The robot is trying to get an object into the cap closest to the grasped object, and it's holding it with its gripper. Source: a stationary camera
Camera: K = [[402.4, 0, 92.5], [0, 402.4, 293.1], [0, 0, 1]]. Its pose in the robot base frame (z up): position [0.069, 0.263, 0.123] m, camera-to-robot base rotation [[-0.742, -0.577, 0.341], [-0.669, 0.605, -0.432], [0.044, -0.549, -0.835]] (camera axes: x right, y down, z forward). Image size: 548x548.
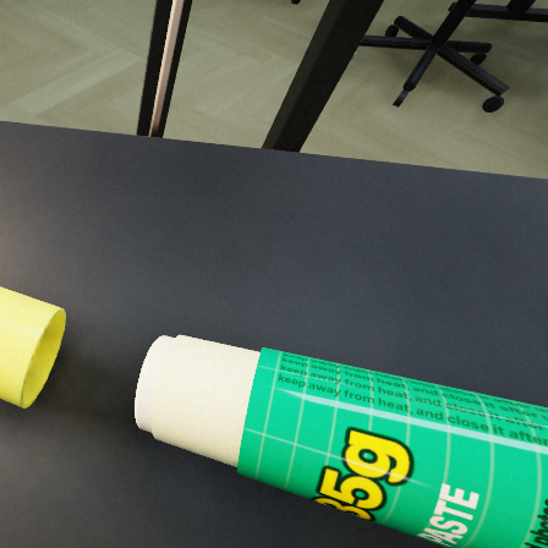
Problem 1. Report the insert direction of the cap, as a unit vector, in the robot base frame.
[0.93, 0.36, 0.00]
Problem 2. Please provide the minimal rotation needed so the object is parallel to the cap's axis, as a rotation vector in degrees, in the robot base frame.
[7, -18, 3]
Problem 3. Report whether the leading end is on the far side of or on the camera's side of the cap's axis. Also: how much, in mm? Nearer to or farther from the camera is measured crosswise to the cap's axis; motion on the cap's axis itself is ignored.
6 mm to the camera's side
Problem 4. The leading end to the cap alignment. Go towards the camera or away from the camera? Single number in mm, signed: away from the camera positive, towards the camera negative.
6
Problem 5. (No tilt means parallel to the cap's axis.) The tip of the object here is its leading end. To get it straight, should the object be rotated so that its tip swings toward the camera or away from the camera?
Toward the camera
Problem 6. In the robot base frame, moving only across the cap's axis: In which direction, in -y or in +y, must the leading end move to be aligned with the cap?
+y
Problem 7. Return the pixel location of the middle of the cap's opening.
(45, 357)
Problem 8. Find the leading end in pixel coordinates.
(152, 381)
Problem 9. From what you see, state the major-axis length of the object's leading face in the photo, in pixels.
96
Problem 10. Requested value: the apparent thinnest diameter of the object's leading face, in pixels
26
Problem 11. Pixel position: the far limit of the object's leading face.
(163, 385)
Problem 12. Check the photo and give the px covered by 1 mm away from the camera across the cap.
0.7
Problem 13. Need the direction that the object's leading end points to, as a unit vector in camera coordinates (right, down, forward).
[-0.88, -0.17, 0.45]
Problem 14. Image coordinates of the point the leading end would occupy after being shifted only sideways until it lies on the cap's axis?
(146, 396)
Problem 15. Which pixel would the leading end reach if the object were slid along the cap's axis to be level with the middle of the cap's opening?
(46, 341)
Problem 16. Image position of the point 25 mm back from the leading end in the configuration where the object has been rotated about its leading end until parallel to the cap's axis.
(246, 416)
